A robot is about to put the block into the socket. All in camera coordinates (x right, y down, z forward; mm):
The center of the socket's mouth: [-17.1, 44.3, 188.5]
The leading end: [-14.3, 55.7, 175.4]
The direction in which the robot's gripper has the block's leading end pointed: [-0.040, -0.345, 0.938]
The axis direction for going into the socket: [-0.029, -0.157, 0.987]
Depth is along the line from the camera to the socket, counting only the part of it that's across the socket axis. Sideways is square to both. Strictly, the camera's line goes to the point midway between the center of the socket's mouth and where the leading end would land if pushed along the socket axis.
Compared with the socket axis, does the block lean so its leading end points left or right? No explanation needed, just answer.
Left

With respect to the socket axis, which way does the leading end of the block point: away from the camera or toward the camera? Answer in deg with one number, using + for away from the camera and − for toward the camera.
-11

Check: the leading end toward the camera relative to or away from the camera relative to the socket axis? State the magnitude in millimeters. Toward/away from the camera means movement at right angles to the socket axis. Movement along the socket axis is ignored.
Away, 9 mm

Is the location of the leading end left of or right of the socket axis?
Right
